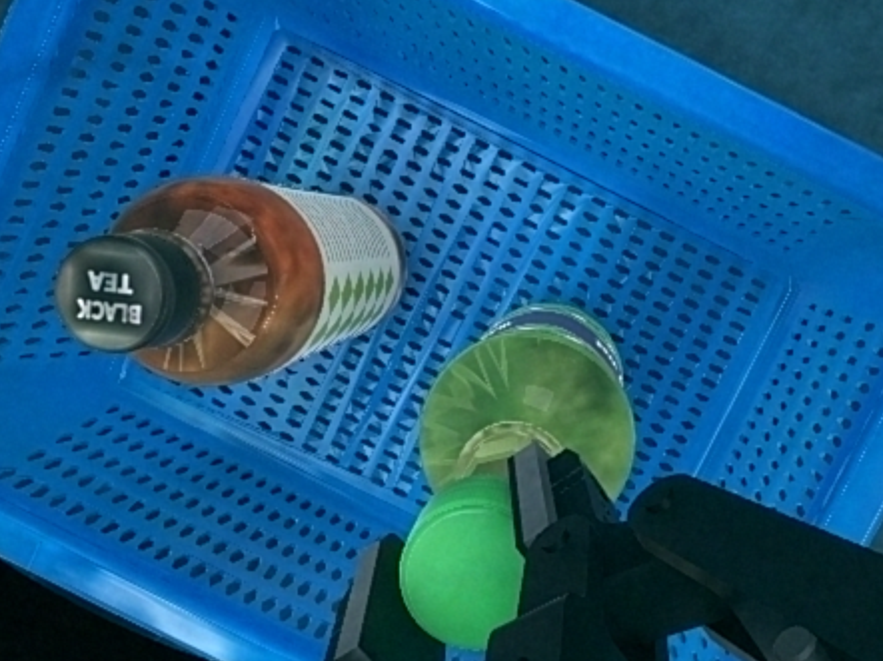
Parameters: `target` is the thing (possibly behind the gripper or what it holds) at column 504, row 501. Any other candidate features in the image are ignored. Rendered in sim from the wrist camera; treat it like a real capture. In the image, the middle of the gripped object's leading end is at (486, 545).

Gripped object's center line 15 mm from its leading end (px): (476, 572)
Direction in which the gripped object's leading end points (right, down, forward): [0.04, -0.07, 1.00]
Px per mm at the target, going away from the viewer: 4.1
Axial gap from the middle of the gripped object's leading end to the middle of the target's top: 22.2 mm
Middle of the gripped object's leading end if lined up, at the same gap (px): (493, 534)
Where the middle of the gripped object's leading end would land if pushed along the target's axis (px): (498, 511)
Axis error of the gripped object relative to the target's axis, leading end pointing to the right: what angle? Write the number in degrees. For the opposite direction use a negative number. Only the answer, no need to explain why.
0
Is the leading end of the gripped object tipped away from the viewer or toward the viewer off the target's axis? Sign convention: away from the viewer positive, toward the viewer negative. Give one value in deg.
1
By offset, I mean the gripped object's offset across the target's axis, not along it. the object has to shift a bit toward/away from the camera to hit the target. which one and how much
toward, 2.7 mm
